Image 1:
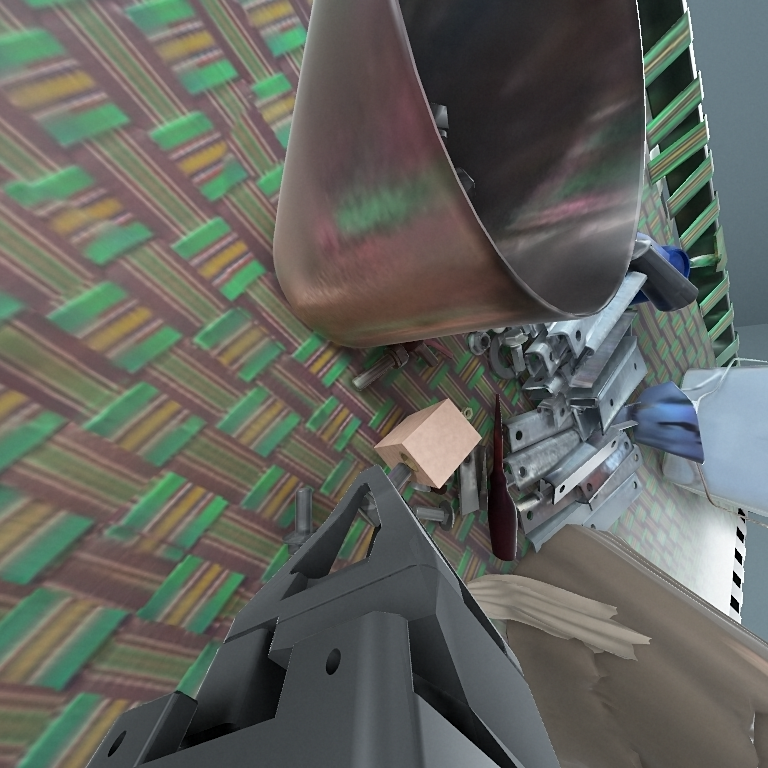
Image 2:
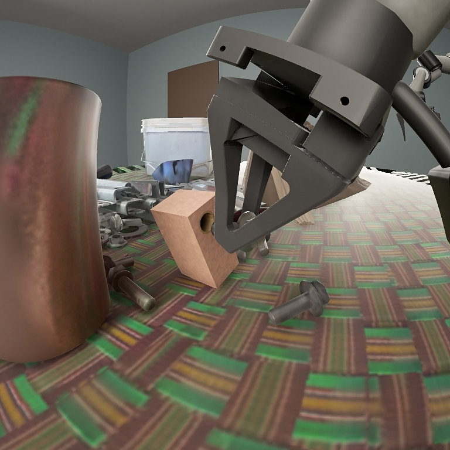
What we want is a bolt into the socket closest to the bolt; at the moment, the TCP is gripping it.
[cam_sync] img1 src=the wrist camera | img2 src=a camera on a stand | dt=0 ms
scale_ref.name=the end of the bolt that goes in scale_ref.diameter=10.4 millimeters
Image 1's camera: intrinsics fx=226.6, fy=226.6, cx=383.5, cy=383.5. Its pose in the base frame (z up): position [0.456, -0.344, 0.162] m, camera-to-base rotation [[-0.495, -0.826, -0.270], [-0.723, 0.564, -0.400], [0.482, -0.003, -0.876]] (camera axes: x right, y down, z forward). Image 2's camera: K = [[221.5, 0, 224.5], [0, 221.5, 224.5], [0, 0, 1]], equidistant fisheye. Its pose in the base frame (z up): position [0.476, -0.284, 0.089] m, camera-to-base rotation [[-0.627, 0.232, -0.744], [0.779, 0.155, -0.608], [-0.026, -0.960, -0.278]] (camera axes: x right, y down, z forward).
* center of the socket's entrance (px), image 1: (408, 461)
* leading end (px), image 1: (405, 467)
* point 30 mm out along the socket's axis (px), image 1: (371, 500)
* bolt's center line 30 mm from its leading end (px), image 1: (372, 507)
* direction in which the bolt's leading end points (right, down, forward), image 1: [0.67, -0.57, 0.48]
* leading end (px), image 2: (214, 228)
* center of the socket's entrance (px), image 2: (207, 222)
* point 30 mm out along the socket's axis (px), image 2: (244, 229)
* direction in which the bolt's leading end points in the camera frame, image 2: [-0.78, -0.06, 0.63]
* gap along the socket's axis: 2 mm
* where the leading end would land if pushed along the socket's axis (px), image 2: (212, 228)
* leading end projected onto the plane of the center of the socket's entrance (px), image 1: (407, 465)
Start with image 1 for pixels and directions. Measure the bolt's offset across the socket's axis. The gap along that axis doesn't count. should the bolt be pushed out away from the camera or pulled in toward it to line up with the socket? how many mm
pulled in toward the camera, 8 mm
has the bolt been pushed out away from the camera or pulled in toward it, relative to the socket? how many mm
pushed out away from the camera, 8 mm
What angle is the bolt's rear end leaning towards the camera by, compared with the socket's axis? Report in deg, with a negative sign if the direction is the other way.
4.2
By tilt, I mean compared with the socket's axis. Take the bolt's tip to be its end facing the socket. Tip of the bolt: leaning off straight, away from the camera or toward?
Away
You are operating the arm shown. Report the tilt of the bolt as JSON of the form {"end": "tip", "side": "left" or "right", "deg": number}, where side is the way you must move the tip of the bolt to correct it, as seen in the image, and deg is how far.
{"end": "tip", "side": "right", "deg": 3.4}
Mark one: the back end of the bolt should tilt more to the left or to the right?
left
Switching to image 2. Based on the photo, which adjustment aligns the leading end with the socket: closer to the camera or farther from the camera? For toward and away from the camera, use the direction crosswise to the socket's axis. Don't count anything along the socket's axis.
closer
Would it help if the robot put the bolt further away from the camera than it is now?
No
